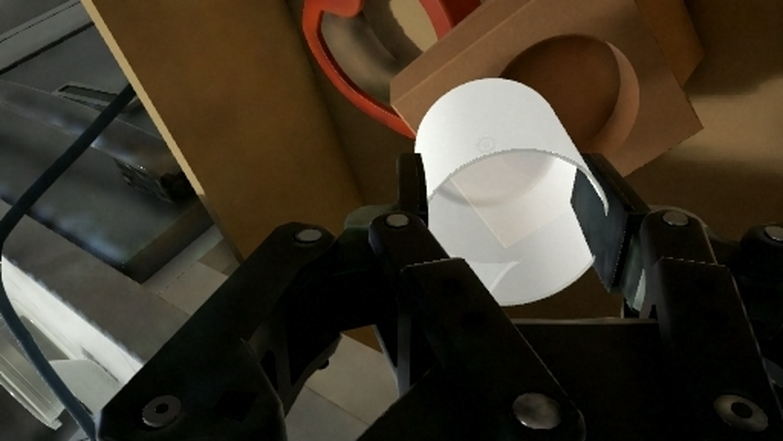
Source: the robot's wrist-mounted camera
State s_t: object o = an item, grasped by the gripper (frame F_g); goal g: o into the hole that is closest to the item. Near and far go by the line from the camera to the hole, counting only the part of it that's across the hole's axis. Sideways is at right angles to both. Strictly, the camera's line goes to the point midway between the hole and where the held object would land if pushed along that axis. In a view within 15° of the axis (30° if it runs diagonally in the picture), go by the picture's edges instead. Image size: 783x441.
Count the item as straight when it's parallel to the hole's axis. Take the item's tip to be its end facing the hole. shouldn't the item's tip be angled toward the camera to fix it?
no
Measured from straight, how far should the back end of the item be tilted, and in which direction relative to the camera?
3°, toward the camera
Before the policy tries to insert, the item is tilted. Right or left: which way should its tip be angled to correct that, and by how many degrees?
Left, 3 degrees
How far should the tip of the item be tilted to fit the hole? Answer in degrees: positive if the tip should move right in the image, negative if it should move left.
-3°
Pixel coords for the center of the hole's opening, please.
(562, 111)
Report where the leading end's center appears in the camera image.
(485, 143)
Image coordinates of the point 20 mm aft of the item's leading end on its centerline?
(495, 175)
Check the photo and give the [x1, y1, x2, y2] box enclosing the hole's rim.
[486, 34, 639, 179]
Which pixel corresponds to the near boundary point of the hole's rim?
(529, 46)
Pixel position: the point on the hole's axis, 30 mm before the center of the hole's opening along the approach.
(591, 149)
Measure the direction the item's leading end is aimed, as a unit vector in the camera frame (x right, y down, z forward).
[0.00, -0.57, 0.82]
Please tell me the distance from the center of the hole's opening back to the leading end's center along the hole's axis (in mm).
3.9 mm
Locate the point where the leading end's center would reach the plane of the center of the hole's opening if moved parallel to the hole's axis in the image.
(484, 139)
